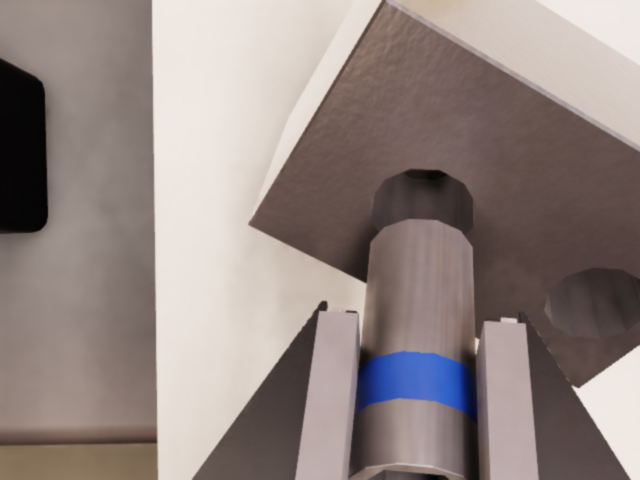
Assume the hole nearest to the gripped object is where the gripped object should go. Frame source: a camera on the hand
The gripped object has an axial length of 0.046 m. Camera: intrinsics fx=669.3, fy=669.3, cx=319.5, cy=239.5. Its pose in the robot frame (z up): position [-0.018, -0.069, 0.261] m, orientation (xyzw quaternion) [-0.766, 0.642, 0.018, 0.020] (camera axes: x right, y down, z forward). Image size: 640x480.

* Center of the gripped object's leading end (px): (420, 251)
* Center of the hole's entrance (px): (422, 212)
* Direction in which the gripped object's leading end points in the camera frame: [0.12, -0.76, 0.64]
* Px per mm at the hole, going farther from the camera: 4.1
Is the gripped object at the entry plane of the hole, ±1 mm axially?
No
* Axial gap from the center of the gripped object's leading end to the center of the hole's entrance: 6.1 mm
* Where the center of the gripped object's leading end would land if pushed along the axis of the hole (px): (421, 231)
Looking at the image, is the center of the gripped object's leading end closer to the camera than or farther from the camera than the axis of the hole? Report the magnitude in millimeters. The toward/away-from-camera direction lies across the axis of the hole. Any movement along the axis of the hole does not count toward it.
Farther, 4.7 mm
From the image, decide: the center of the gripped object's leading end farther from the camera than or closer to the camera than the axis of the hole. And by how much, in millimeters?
Farther, 4.7 mm
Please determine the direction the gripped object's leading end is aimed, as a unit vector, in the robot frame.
[0.77, 0.05, -0.64]
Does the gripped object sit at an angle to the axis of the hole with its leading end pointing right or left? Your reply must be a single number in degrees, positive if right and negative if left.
-1
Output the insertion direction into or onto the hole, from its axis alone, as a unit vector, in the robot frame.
[0.65, 0.00, -0.76]
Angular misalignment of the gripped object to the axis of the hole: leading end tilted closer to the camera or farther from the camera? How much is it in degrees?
Closer, 10°
